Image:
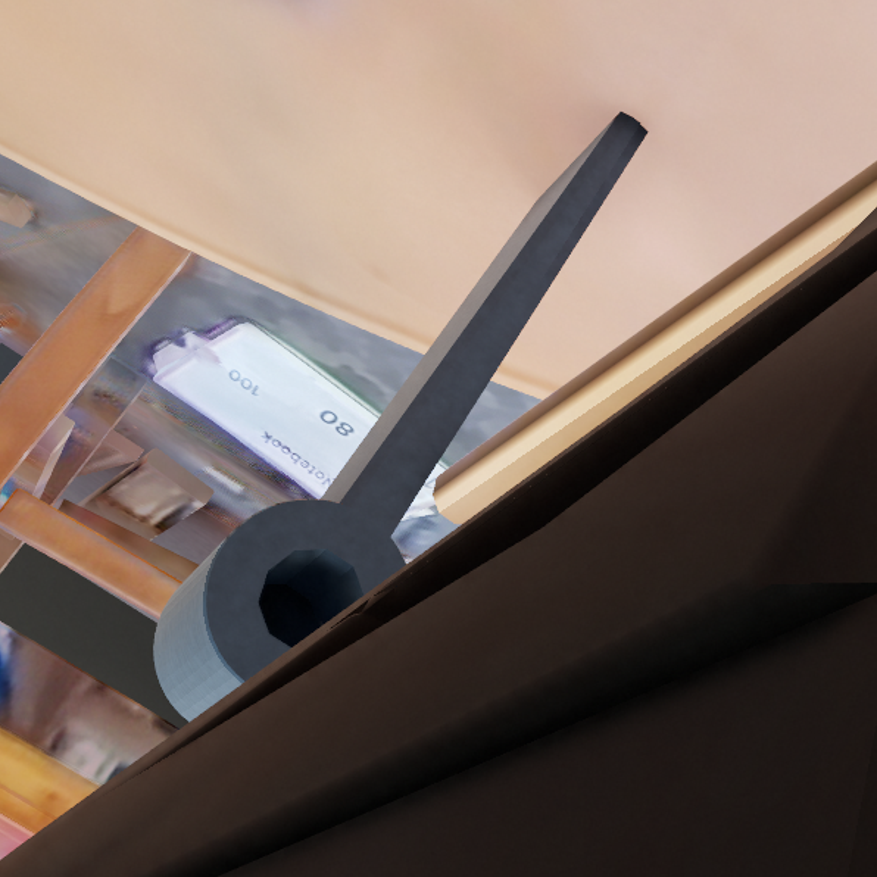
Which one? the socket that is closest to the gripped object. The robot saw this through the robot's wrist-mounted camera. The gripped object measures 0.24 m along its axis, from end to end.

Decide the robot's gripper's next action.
Swing the gripped object's back end 7.0° left and 5.0° down in the image, pivoting on its leading end. Move the gripped object 7.0 mm left and 5.6 mm down in the image. Then push it straight in.
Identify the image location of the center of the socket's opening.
[311, 599]
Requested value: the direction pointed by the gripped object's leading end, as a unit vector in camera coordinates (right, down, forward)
[-0.56, 0.37, 0.74]
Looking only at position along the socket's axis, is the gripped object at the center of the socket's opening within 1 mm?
No
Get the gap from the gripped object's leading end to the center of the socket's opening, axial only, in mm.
26.7 mm
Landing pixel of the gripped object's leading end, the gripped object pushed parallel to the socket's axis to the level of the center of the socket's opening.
[384, 552]
